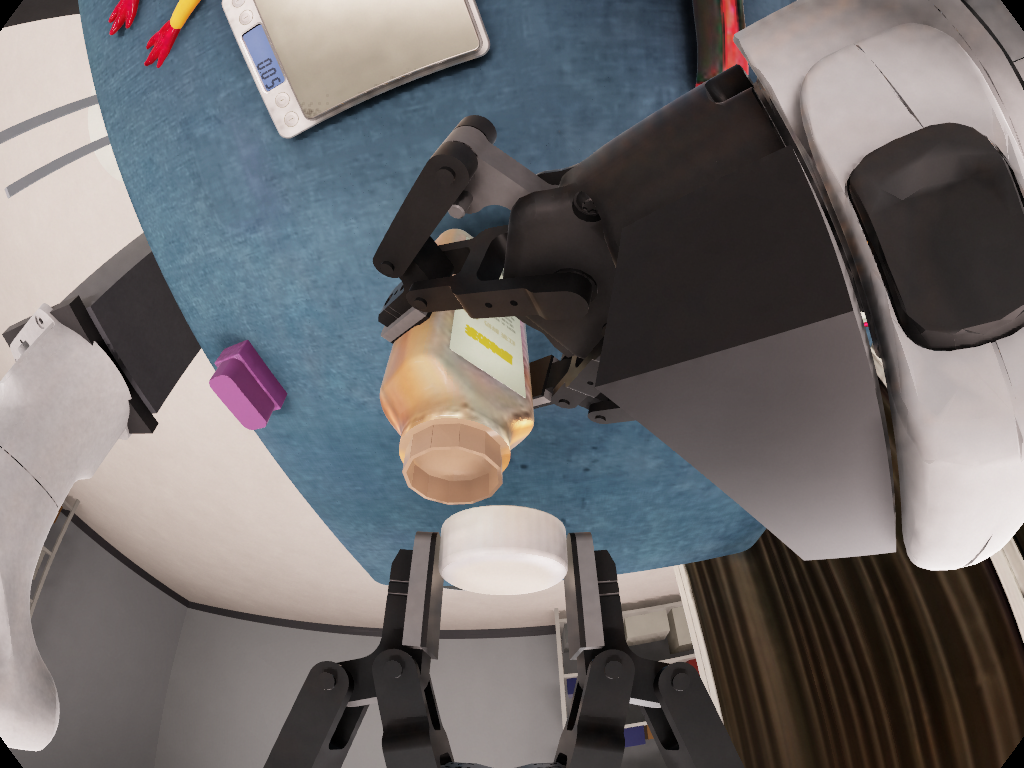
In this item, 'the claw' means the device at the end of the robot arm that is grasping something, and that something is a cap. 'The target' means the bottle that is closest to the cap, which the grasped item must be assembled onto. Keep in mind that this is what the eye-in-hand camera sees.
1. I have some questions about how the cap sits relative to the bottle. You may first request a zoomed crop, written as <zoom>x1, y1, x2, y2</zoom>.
<zoom>310, 380, 640, 710</zoom>
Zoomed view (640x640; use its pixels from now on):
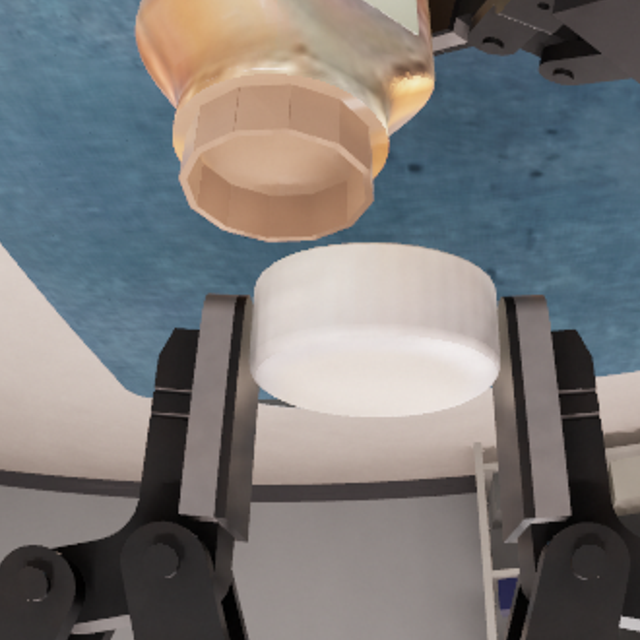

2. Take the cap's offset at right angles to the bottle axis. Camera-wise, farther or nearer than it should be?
Farther

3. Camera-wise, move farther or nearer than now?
Nearer

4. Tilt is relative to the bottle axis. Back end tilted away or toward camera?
away

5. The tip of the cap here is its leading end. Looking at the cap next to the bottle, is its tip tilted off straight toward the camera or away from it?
Its tip is tilted off toward the camera.

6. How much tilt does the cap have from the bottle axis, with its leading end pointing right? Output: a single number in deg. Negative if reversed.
1

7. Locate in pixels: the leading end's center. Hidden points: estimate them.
[374, 298]

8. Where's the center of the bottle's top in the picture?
[276, 191]

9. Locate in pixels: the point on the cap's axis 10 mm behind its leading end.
[374, 352]

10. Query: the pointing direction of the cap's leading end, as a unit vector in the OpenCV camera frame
[-0.01, -0.70, 0.71]

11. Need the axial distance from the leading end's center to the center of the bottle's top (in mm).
20.1 mm

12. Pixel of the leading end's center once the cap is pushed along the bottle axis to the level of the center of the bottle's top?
[372, 201]

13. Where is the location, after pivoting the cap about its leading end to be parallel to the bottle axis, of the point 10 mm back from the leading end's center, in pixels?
[375, 351]

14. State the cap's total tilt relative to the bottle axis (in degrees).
3°
